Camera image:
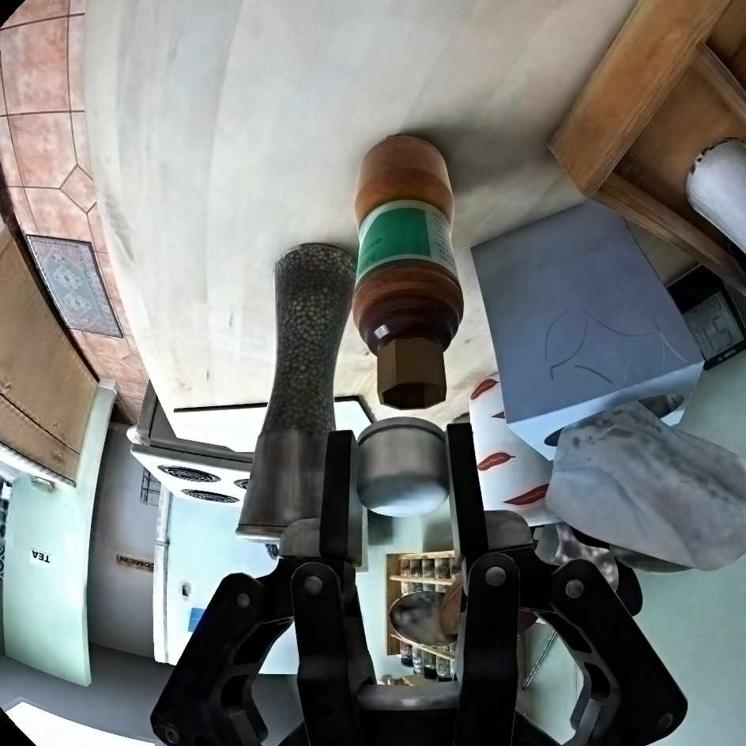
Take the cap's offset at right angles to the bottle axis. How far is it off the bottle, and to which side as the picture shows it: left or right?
4.2 mm to the left
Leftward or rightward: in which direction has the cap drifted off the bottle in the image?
Leftward
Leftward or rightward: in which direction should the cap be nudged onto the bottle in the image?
Rightward
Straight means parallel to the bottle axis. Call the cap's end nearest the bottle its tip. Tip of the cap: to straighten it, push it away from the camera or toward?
Toward
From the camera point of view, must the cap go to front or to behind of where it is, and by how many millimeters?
To front, 1.9 mm
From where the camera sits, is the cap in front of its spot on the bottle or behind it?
behind
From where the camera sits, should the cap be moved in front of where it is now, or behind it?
in front
